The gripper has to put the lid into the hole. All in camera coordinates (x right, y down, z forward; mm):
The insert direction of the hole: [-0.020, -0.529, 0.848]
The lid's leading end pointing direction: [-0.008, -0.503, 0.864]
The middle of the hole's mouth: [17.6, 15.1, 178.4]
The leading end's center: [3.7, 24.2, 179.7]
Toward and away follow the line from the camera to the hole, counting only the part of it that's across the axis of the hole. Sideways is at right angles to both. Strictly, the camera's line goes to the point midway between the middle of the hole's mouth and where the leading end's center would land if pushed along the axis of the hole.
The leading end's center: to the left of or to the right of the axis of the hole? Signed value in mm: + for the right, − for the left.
-14.8
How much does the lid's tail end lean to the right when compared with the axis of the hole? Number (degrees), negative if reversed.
0
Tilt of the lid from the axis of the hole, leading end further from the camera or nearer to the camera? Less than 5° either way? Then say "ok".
ok
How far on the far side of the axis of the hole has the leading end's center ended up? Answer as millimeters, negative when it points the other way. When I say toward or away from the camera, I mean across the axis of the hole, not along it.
6.7
